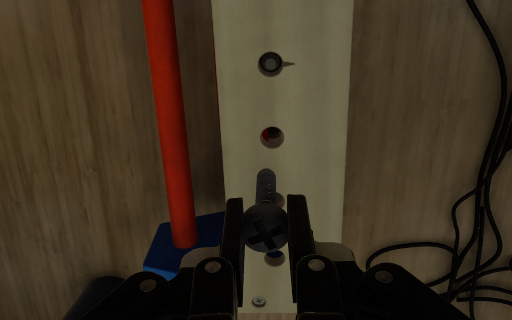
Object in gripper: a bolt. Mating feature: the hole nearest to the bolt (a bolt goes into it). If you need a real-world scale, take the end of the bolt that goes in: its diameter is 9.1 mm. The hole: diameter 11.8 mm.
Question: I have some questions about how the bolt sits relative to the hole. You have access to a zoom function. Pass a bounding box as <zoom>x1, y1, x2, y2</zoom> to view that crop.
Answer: <zoom>190, 110, 310, 230</zoom>
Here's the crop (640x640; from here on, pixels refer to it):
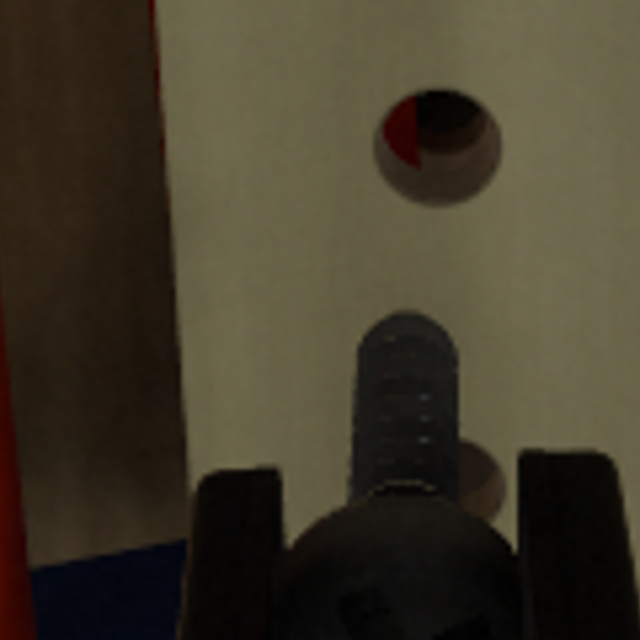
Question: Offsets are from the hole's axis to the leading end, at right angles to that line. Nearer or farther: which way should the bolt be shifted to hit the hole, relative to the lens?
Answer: Nearer
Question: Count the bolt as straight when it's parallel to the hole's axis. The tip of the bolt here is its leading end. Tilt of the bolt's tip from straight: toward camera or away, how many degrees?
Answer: Toward, 2.7°
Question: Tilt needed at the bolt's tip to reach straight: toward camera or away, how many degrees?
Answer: Away, 2.7°
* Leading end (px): [407, 335]
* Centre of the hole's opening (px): [438, 148]
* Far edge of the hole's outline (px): [437, 202]
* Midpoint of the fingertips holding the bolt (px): [397, 561]
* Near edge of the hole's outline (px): [439, 92]
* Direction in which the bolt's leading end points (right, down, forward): [0.03, -0.46, 0.89]
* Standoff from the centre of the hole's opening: 33.9 mm
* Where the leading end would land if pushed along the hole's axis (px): [411, 190]
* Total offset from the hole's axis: 5.5 mm
